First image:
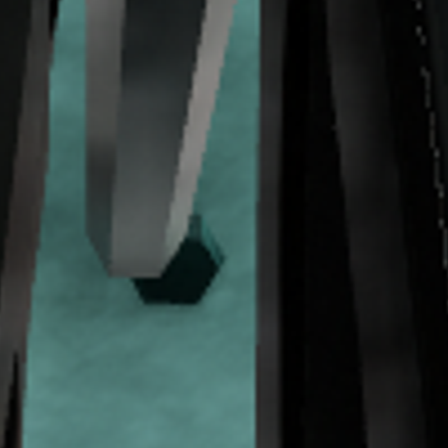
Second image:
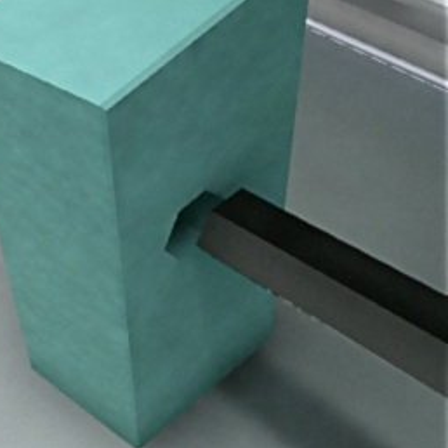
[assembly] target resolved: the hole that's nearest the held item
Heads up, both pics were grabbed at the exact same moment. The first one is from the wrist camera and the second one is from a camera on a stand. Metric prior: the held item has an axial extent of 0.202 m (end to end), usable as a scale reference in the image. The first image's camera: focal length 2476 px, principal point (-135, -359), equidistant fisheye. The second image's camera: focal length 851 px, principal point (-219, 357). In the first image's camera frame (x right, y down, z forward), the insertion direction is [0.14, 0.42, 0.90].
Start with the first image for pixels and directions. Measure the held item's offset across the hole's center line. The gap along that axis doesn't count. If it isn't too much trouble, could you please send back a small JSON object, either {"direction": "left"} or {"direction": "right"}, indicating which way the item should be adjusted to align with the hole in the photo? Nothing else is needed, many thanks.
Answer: {"direction": "right"}
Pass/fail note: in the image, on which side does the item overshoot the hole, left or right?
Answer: Left
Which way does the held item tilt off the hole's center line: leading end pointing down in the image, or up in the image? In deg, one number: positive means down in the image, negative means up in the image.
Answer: -1
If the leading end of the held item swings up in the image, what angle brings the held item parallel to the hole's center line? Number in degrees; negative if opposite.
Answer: -1
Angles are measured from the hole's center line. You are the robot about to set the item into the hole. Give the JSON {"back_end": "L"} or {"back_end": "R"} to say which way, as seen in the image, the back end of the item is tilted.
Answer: {"back_end": "R"}
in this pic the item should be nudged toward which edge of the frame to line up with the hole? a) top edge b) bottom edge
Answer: b
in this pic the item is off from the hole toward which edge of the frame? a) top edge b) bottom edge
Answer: a
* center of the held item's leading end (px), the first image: (135, 235)
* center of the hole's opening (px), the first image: (172, 258)
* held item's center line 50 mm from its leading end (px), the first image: (147, 111)
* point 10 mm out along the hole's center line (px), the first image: (169, 237)
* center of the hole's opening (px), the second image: (194, 224)
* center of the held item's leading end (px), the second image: (225, 222)
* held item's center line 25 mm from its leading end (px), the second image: (434, 340)
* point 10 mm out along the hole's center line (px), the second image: (271, 264)
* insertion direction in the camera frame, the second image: [-0.51, -0.54, 0.66]
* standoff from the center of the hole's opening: 1.4 mm
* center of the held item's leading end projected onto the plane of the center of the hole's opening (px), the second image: (215, 217)
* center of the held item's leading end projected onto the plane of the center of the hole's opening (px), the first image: (136, 238)
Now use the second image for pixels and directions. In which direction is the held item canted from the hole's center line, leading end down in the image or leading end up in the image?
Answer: up
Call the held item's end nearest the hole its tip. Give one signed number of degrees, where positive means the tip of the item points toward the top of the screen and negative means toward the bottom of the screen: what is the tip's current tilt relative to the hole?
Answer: 2
